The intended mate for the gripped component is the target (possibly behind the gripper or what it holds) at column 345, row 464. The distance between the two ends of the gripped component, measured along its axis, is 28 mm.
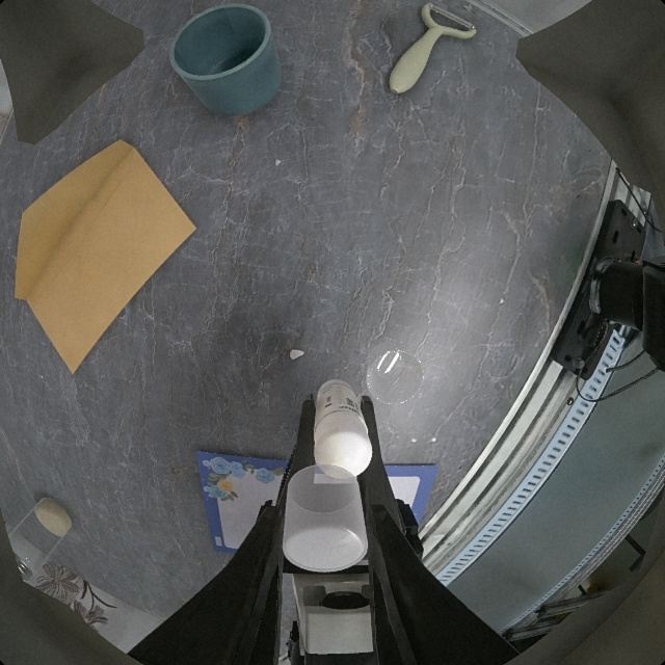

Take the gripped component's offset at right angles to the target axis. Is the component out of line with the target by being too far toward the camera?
No
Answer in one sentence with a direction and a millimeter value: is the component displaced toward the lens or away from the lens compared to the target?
It is displaced 1.2 mm away from the lens.
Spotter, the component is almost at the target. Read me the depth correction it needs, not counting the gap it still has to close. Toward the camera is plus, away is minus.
+1.2 mm
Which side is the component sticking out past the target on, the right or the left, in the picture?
left
